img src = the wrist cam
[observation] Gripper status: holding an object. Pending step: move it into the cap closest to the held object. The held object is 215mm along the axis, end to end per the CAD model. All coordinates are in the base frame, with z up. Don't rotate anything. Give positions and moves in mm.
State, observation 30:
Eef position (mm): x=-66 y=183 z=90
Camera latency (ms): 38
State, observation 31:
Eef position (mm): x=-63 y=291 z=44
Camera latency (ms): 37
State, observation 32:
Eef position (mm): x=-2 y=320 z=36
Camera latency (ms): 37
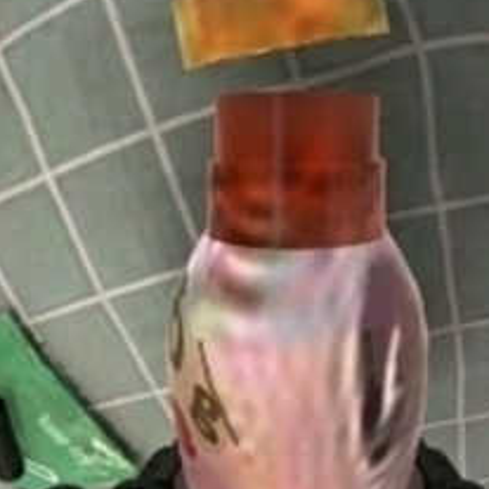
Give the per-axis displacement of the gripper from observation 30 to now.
x=64 y=137 z=-54
